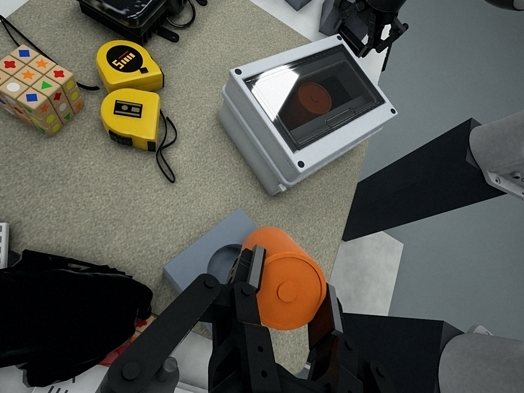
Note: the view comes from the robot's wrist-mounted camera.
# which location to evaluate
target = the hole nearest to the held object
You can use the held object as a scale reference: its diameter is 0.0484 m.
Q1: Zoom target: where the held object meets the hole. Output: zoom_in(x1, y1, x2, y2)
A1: zoom_in(180, 170, 360, 350)
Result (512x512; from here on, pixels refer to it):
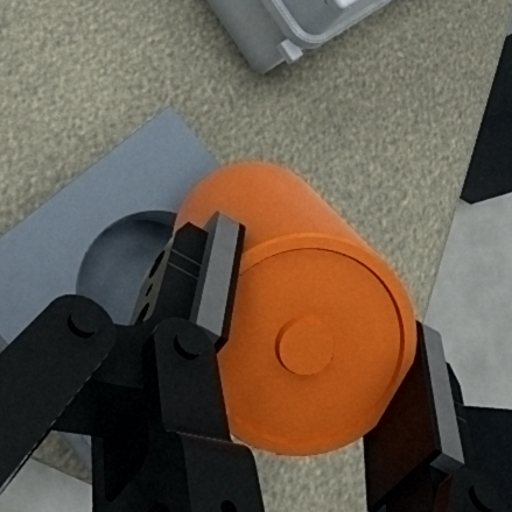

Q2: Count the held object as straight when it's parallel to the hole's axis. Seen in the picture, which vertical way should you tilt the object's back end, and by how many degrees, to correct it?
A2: Up, 18°

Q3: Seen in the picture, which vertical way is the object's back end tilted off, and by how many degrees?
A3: Down, 18°

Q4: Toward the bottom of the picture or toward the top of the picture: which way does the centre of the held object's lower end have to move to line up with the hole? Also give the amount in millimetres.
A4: 5 mm down

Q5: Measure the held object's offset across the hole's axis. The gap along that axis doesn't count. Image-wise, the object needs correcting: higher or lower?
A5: Lower

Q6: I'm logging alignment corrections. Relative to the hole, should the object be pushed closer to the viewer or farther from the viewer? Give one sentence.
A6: It should be pushed closer to the viewer.

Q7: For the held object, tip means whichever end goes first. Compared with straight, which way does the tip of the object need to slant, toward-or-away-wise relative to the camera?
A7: Toward the camera

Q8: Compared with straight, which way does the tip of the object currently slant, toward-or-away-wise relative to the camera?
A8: Away from the camera
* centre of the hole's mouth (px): (156, 290)
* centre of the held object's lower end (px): (251, 239)
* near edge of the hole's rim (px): (79, 318)
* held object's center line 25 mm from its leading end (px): (264, 264)
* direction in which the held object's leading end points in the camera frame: [-0.12, -0.08, 0.99]

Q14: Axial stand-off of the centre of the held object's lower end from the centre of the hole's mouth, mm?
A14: Unclear when looking along the axis: probably 28 to 57 mm. A side view would settle it.
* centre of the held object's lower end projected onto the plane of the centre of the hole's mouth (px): (218, 252)
